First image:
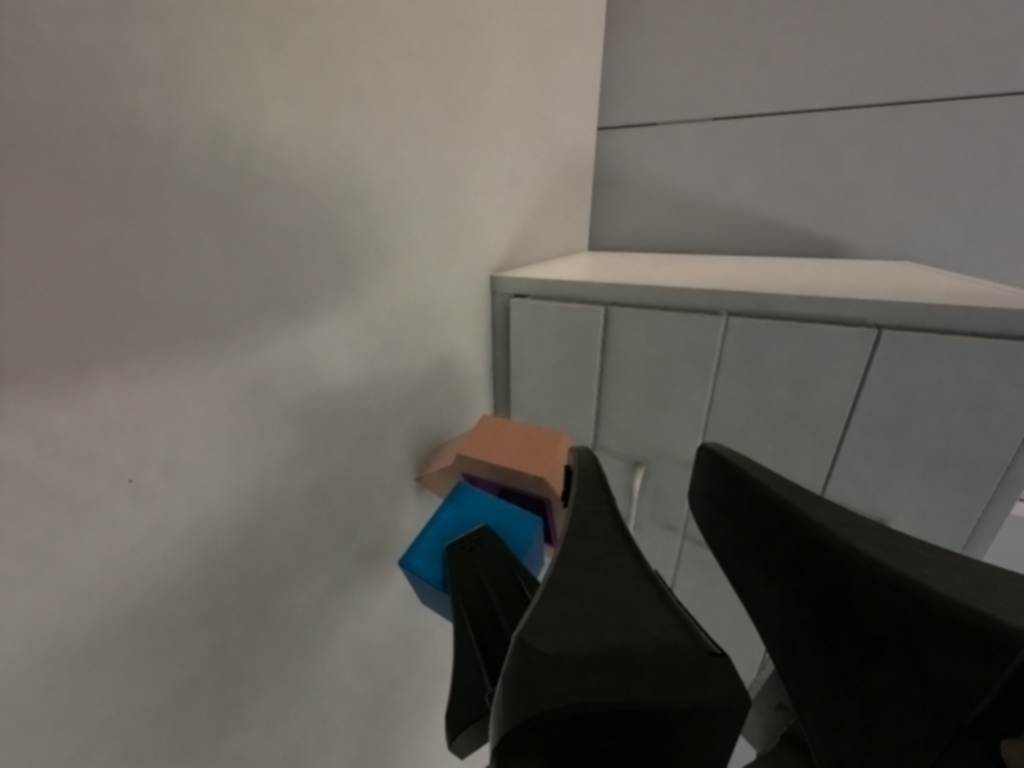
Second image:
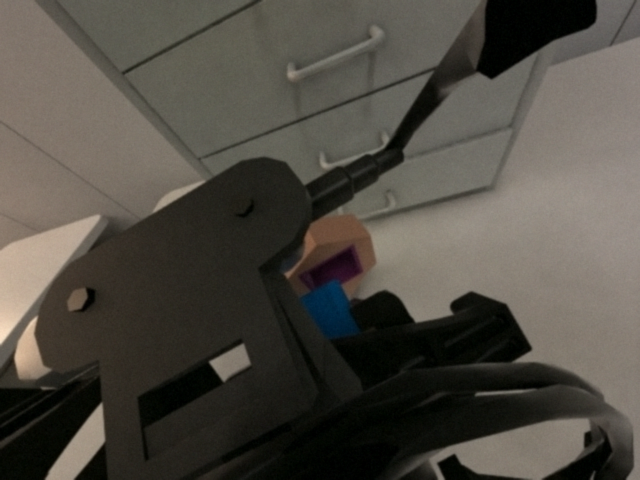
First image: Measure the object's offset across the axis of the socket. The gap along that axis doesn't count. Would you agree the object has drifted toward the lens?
Yes
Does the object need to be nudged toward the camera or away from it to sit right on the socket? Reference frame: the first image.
Away from it
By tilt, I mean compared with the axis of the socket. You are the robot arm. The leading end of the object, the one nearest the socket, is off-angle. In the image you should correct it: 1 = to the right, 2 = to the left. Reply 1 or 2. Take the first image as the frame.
2
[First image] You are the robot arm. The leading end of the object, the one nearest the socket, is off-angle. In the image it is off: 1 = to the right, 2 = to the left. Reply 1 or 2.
1
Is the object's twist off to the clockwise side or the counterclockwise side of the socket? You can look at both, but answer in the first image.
clockwise
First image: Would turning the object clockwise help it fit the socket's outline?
No.
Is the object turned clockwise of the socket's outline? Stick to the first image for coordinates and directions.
Yes.
